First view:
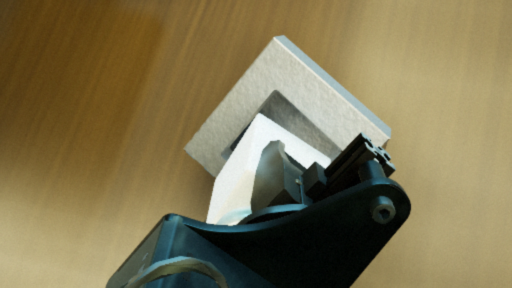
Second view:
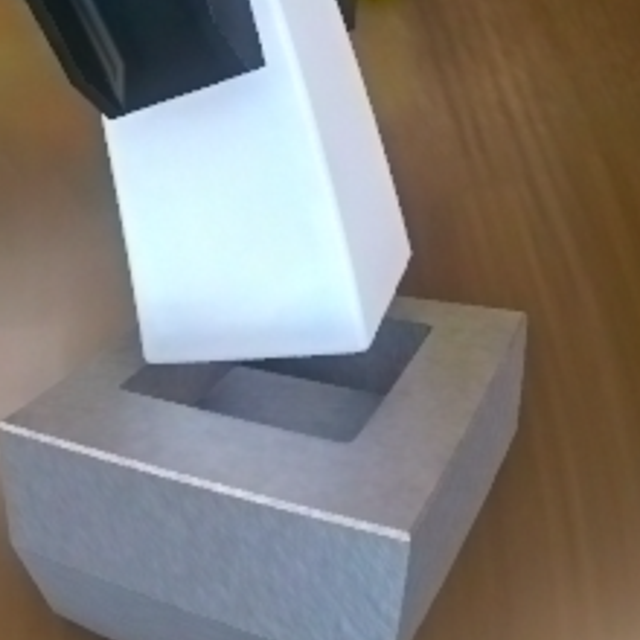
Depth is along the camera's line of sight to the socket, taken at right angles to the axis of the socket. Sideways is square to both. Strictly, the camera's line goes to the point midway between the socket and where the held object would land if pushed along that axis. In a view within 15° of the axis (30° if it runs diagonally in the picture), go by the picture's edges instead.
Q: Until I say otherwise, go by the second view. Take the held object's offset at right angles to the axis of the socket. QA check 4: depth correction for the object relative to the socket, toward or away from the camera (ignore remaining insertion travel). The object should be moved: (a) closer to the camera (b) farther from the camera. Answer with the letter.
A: a
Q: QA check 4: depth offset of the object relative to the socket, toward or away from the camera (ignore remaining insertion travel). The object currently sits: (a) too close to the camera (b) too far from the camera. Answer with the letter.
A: b
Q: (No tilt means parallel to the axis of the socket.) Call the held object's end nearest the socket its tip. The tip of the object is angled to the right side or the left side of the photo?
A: It is angled to the right side.
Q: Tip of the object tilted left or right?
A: Right
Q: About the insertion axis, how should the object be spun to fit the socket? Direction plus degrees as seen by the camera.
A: CW 7°
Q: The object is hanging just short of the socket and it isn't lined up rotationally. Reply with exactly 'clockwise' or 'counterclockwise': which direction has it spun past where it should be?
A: counterclockwise
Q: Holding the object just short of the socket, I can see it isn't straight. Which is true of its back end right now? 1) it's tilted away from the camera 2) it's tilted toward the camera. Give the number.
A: 1
